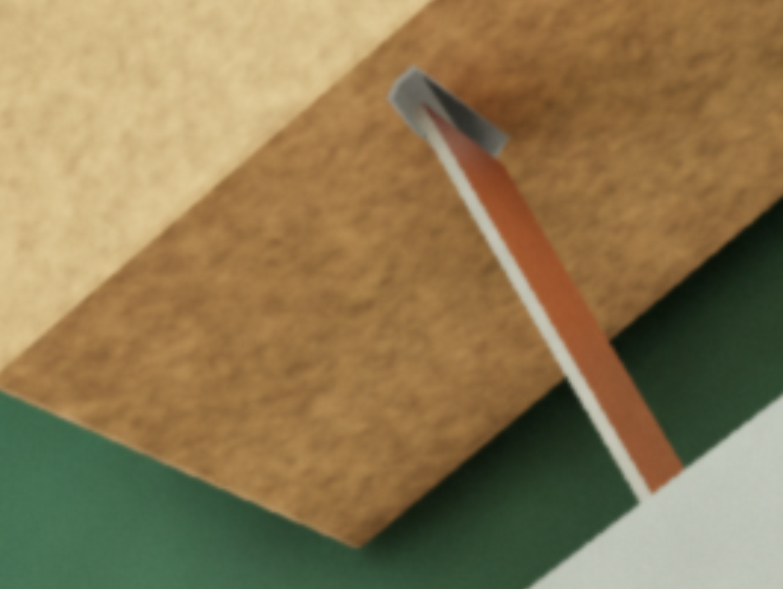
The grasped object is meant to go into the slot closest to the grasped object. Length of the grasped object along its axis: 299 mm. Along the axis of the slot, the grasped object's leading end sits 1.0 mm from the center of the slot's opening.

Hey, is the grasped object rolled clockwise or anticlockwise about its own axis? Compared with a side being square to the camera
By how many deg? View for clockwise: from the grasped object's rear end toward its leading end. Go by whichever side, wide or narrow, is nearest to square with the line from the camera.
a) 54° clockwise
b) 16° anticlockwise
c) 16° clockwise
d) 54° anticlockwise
b

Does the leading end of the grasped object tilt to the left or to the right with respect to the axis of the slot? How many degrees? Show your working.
Leading end at (457, 136)
20 mm back along its center line: (575, 348)
If it were straight, that would be at (595, 344)
The difference has a component of 18.8 px to the left
At about 15.16 px/mm, that's 18.8 / 15.16 = 1.2 mm
Its rear end leans asin(1.2 / 20) = 3° that way, so its leading end points to the right
Answer: 3° right

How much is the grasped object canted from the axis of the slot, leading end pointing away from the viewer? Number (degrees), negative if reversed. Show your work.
If it were straight, the grasped object would be seen about 52° from end-on
It's seen about 50° from end-on
Its rear end leans 52 - 50 = 2° toward the viewer, so its leading end points away from the viewer
Answer: +2

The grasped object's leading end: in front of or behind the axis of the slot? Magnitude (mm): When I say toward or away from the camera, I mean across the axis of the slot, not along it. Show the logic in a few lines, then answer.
Leading end at (457, 136), slot at (445, 121)
Gap along the axis ≈ 1.0 mm
Pushed straight in, it lands at (450, 126)
Its miss has a component of 6.6 px away from the viewer
Scale that way ≈ 9.35 px/mm
Offset = 6.6 / 9.35 = 0.7 mm
Answer: 0.7 mm behind

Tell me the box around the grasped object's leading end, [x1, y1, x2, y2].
[410, 100, 502, 170]

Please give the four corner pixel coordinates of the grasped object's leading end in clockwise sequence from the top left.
(410, 108), (421, 100), (502, 162), (492, 170)

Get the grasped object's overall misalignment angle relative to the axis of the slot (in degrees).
4
